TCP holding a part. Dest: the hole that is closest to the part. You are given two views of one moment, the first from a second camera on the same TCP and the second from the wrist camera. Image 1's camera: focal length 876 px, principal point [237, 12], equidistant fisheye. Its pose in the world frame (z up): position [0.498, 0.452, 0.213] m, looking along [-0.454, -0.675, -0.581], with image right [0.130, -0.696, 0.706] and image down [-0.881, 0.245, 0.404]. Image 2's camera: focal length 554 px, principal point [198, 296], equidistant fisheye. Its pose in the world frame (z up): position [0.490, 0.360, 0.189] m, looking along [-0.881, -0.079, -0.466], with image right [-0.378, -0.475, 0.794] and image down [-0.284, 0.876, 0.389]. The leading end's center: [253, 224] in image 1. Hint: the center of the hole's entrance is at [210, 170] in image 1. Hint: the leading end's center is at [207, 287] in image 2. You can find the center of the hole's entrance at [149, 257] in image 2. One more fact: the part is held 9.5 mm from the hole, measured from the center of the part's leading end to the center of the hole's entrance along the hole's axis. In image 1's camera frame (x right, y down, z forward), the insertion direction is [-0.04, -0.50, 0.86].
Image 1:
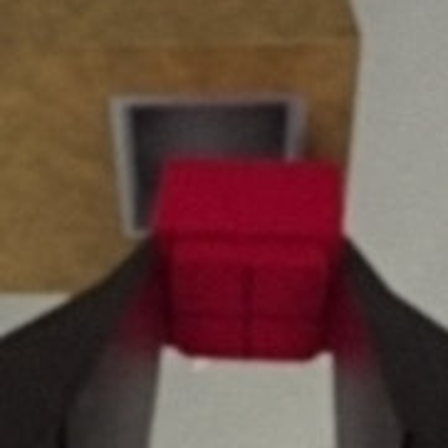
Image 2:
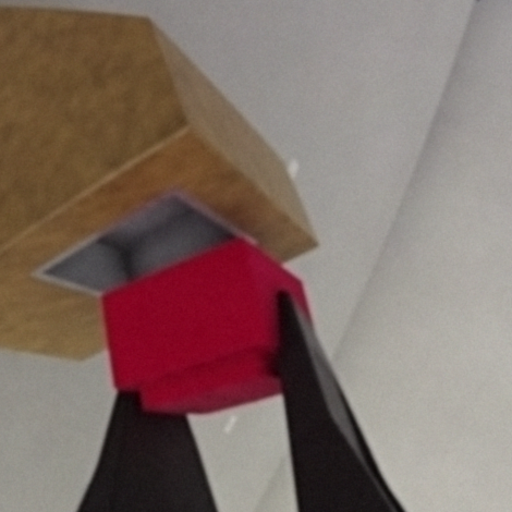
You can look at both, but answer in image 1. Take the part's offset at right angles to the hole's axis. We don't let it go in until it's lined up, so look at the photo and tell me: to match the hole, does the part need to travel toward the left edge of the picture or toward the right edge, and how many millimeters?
Toward the left edge, 7.9 mm
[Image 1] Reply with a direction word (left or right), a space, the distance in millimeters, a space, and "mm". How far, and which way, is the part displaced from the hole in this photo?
right 7.9 mm
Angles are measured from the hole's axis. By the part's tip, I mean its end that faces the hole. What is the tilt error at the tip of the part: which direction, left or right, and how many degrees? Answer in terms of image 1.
Right, 5°
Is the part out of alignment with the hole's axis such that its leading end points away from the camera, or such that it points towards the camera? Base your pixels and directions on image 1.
Away
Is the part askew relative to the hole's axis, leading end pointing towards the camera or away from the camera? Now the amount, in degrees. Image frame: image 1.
Away, 2 deg
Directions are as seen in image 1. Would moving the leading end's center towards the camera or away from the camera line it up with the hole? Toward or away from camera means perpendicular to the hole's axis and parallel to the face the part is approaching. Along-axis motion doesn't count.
Towards
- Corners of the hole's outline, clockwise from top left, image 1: [120, 105], [296, 101], [289, 227], [133, 230]
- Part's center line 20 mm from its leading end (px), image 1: [248, 299]
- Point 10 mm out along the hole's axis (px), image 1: [210, 204]
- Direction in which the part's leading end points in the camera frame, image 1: [0.06, -0.48, 0.88]
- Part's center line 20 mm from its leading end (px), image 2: [226, 379]
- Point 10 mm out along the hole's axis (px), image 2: [161, 299]
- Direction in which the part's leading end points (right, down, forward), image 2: [-0.18, -0.92, 0.34]
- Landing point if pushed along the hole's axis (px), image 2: [195, 247]
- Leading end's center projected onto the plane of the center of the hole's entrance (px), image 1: [250, 191]
